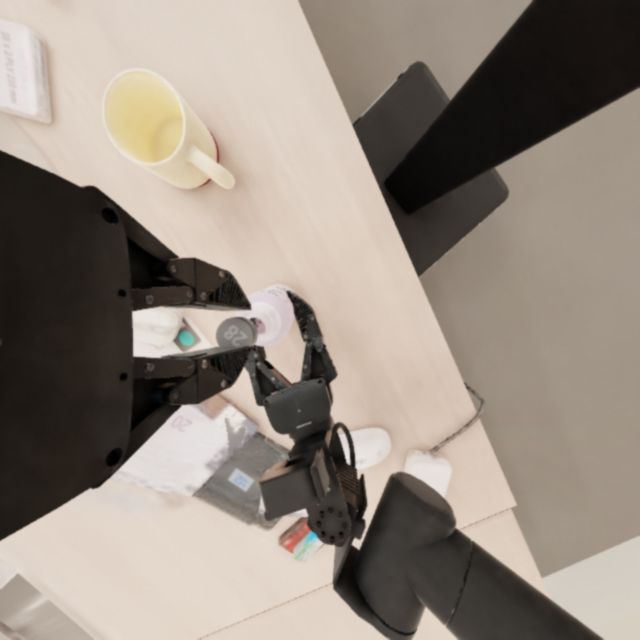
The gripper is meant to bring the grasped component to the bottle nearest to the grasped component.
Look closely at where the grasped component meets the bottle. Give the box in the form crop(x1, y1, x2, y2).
crop(180, 280, 280, 380)
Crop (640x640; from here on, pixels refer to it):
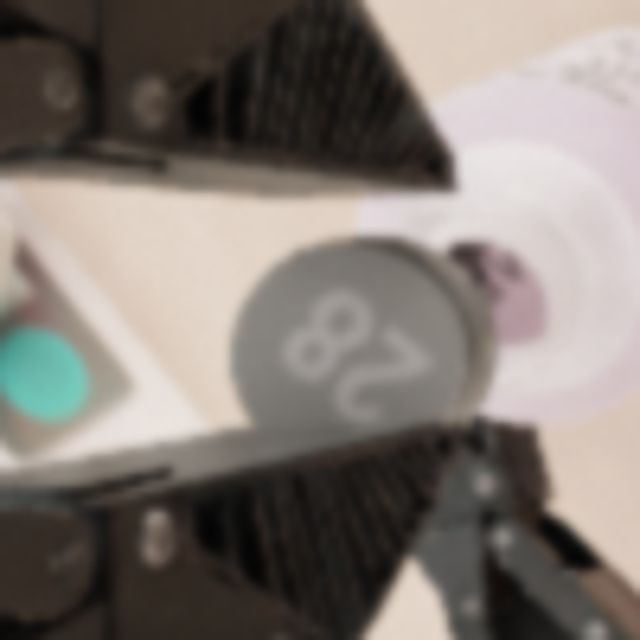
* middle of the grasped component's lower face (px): (383, 349)
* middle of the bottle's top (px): (477, 311)
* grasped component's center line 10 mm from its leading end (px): (364, 353)
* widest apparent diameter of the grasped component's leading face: 235 px
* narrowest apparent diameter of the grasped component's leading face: 226 px
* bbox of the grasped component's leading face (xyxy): [265, 236, 499, 463]
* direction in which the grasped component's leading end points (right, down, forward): [-0.10, 0.02, 0.99]
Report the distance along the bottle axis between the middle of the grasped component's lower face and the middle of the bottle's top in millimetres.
Hard to tell from this far: probably 21 to 45 mm. A closer look would settle it.
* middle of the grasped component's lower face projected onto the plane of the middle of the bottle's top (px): (433, 305)
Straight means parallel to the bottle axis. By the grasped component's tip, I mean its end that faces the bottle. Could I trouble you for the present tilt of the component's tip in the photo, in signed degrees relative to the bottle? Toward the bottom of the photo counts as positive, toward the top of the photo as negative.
+14°
